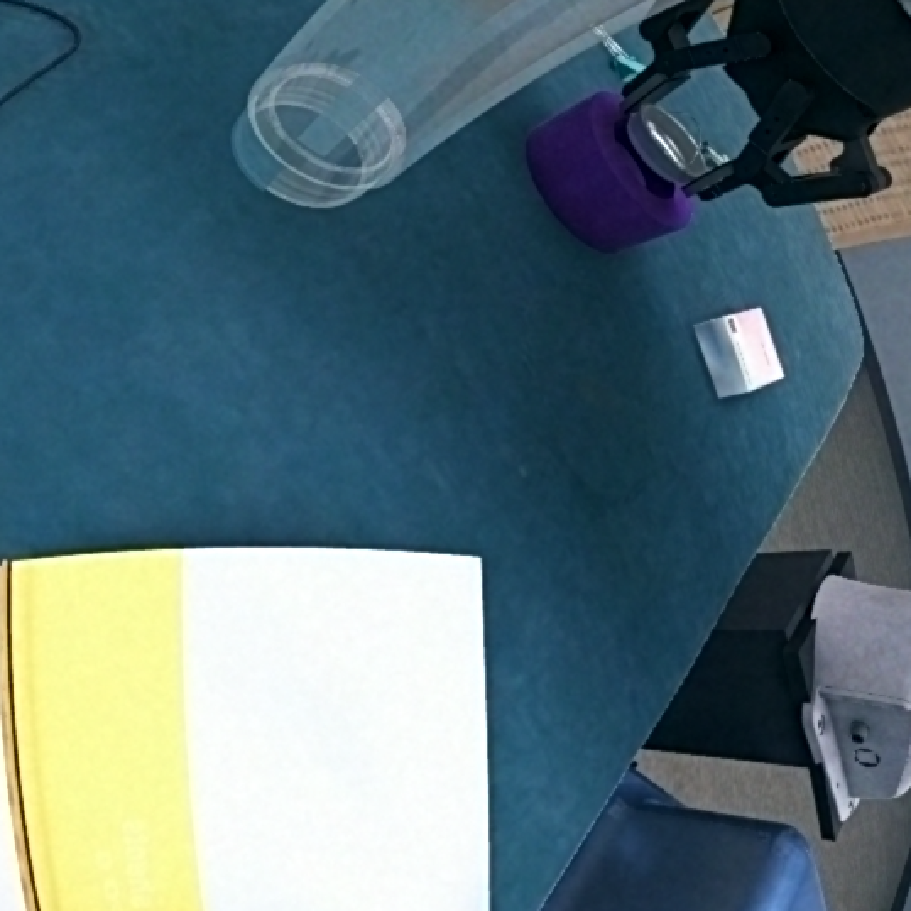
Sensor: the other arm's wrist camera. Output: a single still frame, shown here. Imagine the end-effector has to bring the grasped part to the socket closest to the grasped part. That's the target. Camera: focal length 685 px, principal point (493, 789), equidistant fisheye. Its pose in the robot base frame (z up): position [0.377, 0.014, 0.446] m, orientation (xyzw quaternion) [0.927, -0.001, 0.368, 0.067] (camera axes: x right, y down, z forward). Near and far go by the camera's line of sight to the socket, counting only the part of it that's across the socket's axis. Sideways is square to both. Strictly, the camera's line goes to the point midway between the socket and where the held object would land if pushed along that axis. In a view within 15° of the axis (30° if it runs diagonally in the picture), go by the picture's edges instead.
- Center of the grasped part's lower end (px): (653, 152)
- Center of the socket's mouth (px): (645, 157)
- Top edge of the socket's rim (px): (619, 117)
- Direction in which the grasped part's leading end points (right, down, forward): [-0.62, -0.04, 0.79]
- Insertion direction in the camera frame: [-0.68, -0.12, 0.72]
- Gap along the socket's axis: 5.3 mm
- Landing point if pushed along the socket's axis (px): (645, 156)
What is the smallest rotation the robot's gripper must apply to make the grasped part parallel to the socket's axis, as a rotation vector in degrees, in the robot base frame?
[5, 5, 0]
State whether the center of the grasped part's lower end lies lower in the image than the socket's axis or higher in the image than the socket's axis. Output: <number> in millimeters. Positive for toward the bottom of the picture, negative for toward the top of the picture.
-1.0
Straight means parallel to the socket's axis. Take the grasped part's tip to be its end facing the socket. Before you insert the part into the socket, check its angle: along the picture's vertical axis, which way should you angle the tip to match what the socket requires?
Up
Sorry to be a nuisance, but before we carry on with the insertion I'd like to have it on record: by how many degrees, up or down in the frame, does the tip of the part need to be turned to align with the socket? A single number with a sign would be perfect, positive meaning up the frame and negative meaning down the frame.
+7°
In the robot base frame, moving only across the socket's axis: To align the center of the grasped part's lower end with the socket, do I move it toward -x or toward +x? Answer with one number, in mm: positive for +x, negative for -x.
+0.2
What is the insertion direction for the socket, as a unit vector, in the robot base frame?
[0.00, 0.00, -1.00]
